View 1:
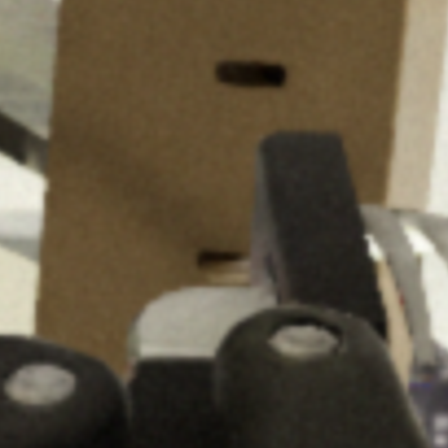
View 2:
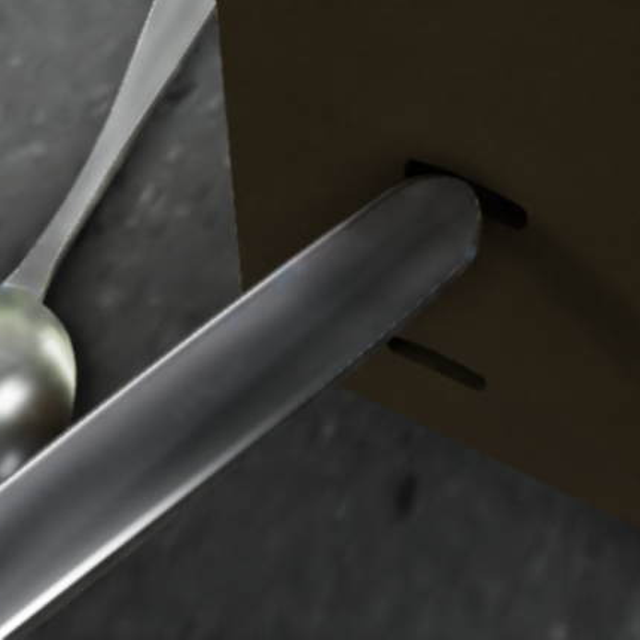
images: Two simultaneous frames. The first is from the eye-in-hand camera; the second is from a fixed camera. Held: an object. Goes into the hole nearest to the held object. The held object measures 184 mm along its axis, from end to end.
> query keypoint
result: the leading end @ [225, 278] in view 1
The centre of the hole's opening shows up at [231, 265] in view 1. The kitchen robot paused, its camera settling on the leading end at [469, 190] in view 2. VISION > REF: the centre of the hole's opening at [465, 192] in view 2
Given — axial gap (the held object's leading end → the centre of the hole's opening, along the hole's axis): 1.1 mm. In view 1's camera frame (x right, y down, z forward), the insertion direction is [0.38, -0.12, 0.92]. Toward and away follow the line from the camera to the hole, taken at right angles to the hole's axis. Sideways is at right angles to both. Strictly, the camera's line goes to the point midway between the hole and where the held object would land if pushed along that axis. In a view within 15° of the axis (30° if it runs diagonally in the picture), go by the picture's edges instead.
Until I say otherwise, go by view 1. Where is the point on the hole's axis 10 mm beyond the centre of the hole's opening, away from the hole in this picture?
[215, 270]
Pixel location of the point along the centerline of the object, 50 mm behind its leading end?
[261, 266]
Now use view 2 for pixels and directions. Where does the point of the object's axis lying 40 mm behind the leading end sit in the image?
[78, 508]
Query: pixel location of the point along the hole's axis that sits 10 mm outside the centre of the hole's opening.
[416, 274]
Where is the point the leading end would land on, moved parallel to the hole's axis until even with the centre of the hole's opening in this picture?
[474, 181]
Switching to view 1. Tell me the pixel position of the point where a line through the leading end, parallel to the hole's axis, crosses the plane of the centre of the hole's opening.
[227, 277]
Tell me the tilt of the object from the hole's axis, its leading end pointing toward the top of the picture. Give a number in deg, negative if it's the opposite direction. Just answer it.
0
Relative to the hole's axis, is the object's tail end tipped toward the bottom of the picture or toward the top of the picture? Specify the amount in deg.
0°
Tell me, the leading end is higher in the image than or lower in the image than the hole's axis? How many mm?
lower, 2 mm
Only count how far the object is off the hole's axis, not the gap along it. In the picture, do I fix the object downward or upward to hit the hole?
Fix it upward in the picture.
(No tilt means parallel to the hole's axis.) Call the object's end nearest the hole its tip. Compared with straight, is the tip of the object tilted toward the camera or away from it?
The tip is tilted 24° away from the camera.
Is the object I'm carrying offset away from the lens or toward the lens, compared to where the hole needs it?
It's offset away from the lens.
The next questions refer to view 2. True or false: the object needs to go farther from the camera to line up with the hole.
True
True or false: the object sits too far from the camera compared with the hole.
False
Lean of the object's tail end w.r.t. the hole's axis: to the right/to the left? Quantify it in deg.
left, 19°
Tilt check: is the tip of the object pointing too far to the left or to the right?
right
